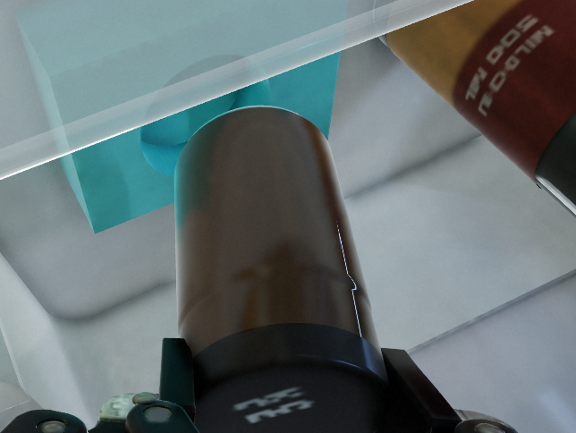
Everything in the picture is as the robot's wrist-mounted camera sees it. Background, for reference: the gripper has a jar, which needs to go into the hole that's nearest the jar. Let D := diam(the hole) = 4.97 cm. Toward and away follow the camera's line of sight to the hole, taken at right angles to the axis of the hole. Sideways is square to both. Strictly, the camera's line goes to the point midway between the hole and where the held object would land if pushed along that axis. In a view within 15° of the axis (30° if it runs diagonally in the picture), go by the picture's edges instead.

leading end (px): (251, 165)
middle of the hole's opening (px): (206, 120)
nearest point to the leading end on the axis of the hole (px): (247, 176)
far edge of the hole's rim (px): (234, 157)
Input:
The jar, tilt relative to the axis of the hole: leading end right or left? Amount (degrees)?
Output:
right, 18°
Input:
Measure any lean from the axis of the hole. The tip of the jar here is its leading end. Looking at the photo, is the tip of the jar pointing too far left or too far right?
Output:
It's pointing too far right.
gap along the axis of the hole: 31 mm
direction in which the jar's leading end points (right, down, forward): [0.01, -0.78, 0.62]
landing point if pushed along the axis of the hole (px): (209, 109)
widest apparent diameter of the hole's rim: 148 px
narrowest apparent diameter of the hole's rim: 101 px
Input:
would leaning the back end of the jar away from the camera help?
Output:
yes
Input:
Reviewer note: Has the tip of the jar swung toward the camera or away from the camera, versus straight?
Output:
The tip has swung 15° away from the camera.
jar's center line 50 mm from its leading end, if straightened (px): (335, 279)
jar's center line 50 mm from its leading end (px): (267, 284)
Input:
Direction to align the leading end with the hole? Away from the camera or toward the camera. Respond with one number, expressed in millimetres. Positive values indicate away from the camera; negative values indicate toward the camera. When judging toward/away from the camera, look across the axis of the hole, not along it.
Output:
3
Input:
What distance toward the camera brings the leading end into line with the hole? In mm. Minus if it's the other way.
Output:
-3
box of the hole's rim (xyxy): [140, 54, 270, 177]
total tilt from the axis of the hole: 23°
